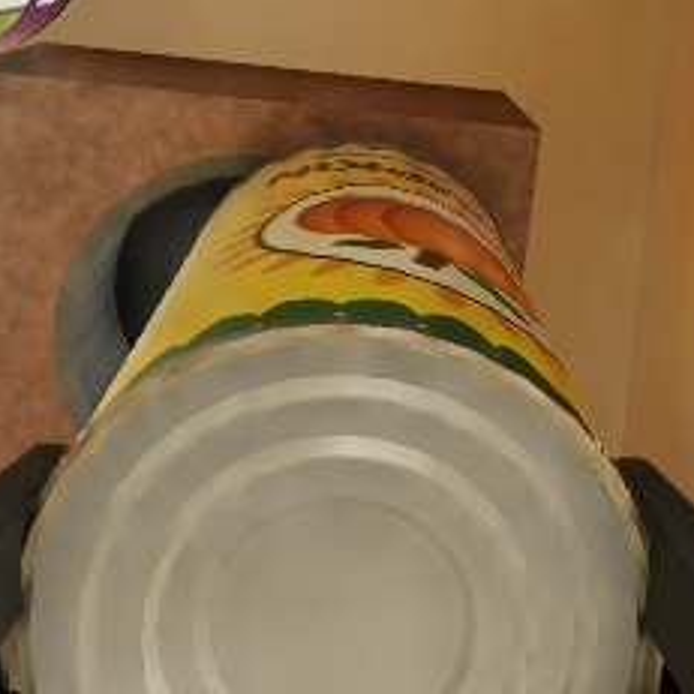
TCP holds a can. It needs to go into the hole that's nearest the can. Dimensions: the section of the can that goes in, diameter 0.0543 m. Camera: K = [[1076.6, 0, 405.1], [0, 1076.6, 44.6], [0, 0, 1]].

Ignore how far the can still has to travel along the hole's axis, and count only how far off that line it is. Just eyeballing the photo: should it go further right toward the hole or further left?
It should go further left.
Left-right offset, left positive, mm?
-15.8 mm
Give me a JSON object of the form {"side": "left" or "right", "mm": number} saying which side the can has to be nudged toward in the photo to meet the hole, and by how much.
{"side": "left", "mm": 15.8}
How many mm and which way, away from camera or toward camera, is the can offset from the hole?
9.8 mm toward the camera.
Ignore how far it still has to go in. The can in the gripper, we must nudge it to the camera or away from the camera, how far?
Away from the camera, 9.8 mm.
